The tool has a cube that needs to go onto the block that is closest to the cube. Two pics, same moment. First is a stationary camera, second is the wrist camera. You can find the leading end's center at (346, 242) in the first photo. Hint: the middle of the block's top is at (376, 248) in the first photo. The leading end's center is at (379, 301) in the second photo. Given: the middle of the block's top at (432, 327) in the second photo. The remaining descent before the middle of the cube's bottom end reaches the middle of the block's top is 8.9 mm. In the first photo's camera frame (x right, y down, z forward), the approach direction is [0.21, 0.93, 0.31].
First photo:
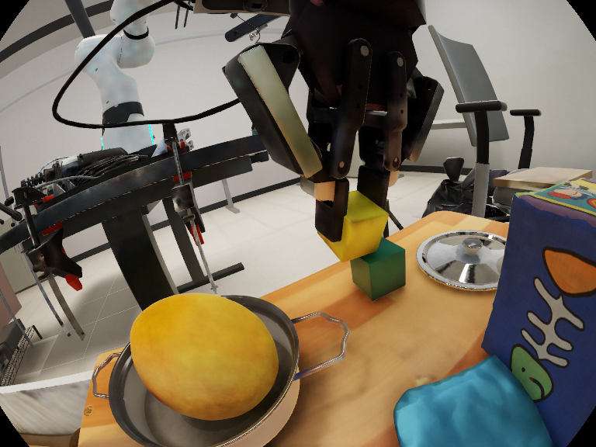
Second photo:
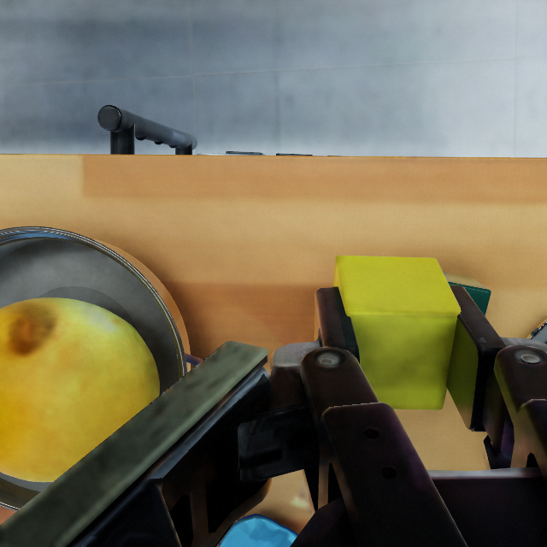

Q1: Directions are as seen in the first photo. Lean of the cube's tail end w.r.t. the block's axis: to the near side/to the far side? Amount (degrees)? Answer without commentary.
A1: 15 degrees to the near side

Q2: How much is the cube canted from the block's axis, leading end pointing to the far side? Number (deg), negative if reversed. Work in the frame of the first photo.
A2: +15

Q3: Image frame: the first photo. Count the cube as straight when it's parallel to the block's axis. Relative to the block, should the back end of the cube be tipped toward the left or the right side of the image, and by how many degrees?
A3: Toward the left side, 19 degrees

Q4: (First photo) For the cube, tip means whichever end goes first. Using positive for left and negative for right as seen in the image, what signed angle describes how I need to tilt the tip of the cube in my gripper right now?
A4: -19°
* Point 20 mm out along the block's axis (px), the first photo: (373, 220)
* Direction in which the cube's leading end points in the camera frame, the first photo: [-0.08, 0.81, 0.58]
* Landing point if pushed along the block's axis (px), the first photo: (348, 254)
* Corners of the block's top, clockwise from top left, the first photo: (347, 247), (381, 235), (406, 248), (369, 264)
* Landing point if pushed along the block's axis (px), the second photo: (377, 296)

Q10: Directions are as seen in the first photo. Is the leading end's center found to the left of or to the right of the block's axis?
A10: Left

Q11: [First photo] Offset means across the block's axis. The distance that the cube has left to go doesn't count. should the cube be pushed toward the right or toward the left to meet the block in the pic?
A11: toward the right
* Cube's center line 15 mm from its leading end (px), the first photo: (351, 223)

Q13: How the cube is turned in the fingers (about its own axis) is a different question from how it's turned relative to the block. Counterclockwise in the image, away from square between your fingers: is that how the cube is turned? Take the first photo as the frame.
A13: No

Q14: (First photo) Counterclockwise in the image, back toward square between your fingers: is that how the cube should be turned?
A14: Yes

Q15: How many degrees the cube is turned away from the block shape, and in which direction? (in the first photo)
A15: 8° counterclockwise

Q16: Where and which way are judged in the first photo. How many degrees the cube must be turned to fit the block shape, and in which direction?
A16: 8° clockwise
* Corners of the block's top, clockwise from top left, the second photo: (396, 270), (493, 290), (468, 384), (374, 363)
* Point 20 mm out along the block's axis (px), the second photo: (444, 343)
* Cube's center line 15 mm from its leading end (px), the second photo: (388, 332)
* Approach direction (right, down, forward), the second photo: [0.10, -0.14, 0.99]
